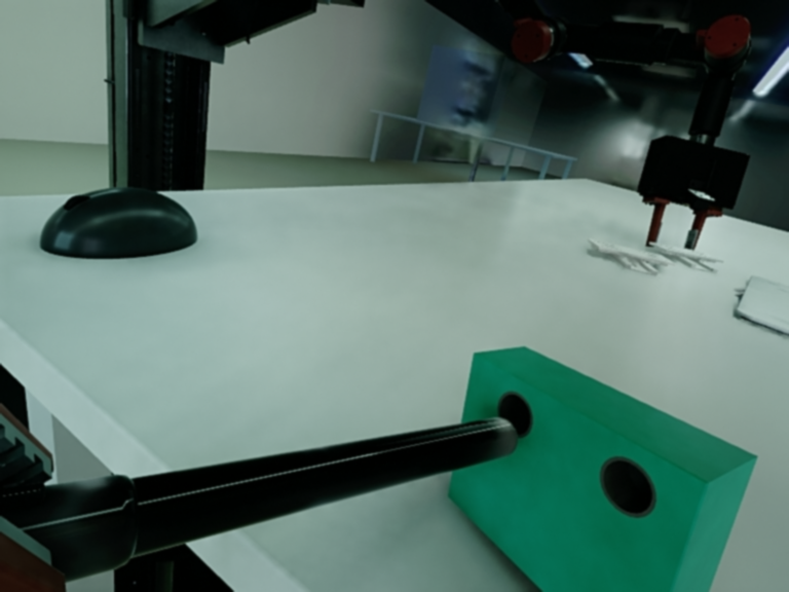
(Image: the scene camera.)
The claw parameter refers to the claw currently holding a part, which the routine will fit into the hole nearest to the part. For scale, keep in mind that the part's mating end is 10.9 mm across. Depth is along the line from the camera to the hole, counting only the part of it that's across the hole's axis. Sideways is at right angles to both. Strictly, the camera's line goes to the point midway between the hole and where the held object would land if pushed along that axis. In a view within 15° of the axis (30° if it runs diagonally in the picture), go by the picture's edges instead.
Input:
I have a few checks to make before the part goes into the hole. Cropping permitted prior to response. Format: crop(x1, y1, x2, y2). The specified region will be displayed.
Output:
crop(410, 340, 570, 500)
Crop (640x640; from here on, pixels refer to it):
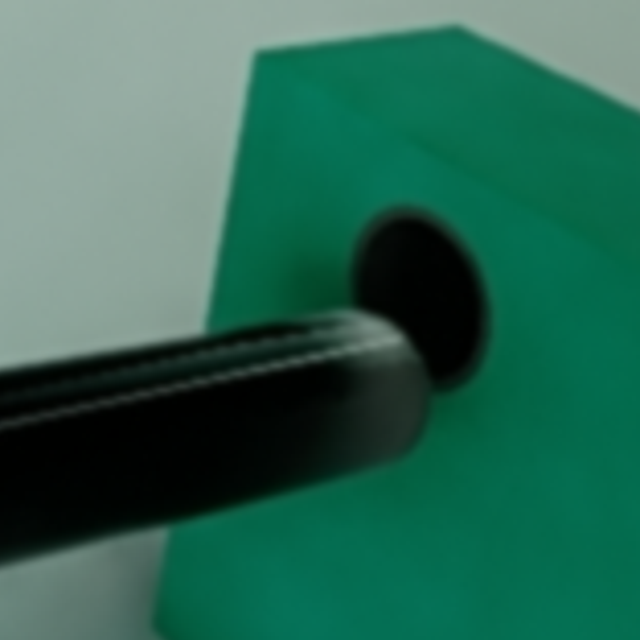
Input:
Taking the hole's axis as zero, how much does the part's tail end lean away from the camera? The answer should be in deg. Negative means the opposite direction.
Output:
-10
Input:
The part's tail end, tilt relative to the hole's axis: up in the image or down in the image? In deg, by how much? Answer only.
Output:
up, 2 degrees
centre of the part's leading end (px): (376, 385)
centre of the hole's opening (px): (418, 298)
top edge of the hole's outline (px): (393, 219)
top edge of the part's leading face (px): (355, 309)
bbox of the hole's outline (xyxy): [360, 217, 480, 378]
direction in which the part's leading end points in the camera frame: [0.74, 0.08, 0.66]
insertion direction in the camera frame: [0.84, -0.03, 0.54]
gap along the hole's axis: 6.4 mm
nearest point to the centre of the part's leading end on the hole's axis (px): (357, 312)
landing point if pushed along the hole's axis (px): (437, 368)
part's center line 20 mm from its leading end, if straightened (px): (163, 443)
